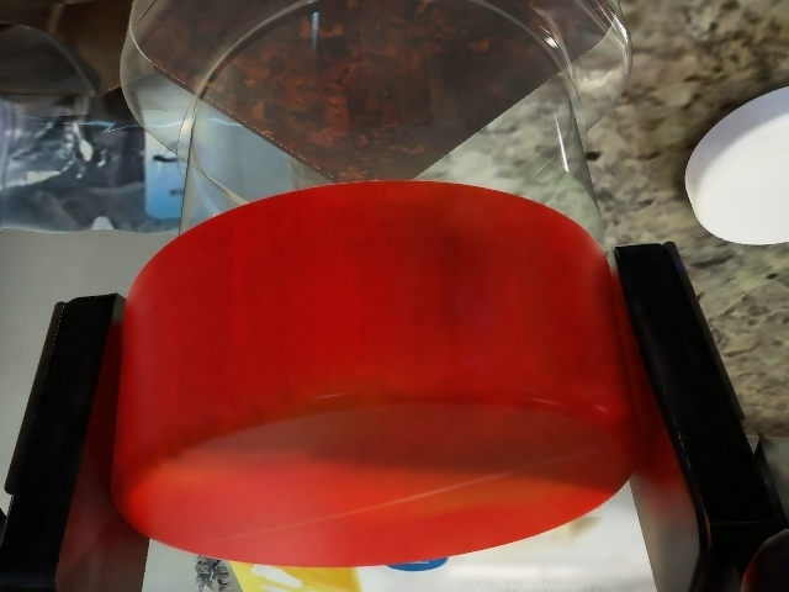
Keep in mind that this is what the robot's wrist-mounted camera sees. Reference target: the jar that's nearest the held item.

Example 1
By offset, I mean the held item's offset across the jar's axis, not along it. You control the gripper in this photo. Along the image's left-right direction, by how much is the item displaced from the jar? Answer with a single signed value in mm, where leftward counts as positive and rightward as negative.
+2.7 mm
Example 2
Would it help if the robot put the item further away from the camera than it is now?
No
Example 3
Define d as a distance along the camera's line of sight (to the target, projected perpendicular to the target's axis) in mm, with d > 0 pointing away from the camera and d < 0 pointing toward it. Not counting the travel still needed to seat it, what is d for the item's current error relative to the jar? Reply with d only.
2.3
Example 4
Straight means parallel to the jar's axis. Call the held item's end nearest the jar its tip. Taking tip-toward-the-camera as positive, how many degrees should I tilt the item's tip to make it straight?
-6 degrees
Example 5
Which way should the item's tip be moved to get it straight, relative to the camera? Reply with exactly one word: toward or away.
away
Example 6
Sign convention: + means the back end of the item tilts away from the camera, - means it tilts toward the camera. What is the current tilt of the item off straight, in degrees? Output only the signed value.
+6
